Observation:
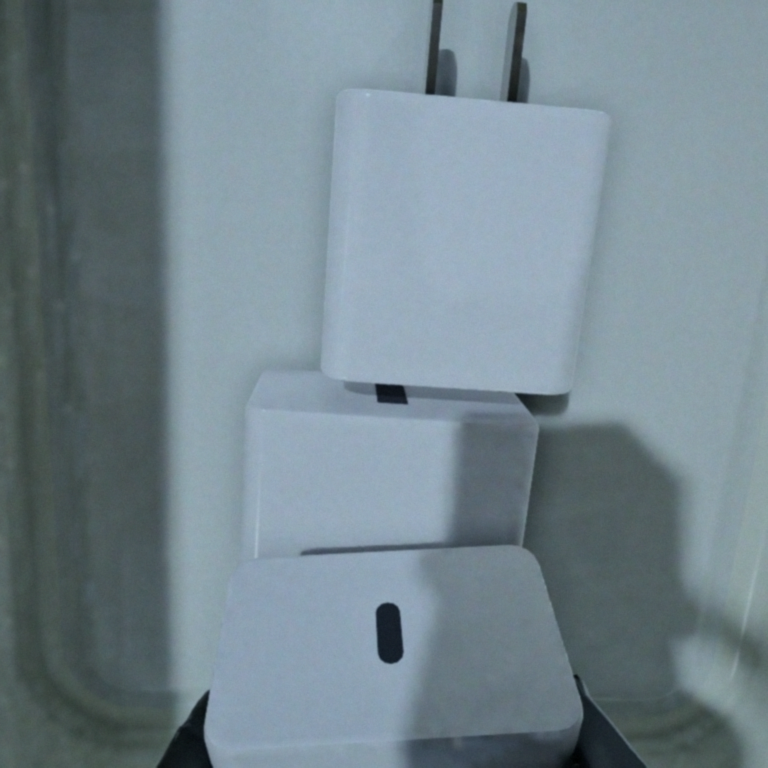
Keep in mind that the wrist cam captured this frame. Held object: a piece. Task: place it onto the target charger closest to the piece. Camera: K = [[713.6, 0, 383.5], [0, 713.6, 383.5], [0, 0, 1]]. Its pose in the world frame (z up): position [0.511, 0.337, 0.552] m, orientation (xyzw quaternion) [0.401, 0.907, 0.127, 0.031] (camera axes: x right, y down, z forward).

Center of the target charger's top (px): (381, 579)
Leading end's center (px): (385, 650)
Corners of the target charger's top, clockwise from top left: (247, 406), (539, 425), (496, 729), (237, 719)
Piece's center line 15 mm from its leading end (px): (392, 748)
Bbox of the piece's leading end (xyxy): [235, 540, 528, 738]
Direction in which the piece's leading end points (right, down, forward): [-0.05, -0.55, 0.84]
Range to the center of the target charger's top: 12.2 cm
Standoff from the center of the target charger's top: 13.5 mm
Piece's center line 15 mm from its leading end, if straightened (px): (391, 721)
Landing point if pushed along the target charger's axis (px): (382, 600)

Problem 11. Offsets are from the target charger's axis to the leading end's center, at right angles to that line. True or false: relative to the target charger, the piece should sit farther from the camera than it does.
False

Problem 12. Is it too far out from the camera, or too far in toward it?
Too far out from the camera, 3.8 mm.

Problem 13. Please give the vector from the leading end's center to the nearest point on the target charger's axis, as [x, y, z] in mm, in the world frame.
[-2.7, -2.7, 0.0]

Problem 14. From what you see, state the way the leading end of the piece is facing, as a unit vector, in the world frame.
[-0.23, -0.22, -0.95]

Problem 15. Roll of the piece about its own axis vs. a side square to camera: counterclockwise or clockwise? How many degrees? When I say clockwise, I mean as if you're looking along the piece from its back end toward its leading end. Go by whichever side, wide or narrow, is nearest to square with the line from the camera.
Clockwise, 1 deg

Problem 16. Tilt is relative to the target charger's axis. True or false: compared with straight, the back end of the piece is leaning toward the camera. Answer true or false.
false

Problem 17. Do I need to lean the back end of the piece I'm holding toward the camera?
Yes.

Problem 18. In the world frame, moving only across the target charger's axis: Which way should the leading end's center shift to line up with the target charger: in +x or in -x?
-x

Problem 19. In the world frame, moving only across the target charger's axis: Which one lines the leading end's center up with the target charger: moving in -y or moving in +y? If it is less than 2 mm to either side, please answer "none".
-y

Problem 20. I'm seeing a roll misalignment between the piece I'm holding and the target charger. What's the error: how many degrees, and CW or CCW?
7° CCW
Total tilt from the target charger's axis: 18 deg
